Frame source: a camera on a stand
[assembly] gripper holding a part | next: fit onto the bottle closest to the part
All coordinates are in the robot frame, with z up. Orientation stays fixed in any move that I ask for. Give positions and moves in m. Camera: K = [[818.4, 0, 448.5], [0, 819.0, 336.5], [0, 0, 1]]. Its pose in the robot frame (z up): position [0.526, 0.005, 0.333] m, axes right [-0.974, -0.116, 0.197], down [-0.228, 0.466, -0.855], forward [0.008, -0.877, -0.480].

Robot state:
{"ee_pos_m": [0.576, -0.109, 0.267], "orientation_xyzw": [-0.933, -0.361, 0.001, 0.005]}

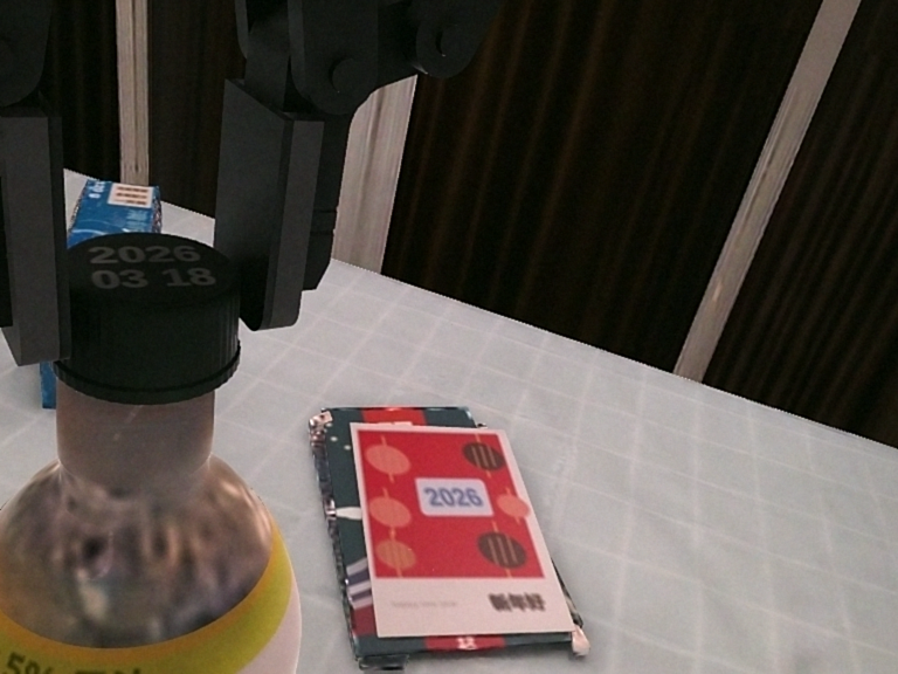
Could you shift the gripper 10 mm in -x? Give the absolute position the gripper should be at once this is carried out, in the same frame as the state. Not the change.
[0.566, -0.109, 0.267]
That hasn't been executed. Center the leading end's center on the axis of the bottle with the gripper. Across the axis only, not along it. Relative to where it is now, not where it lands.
[0.000, 0.003, 0.000]
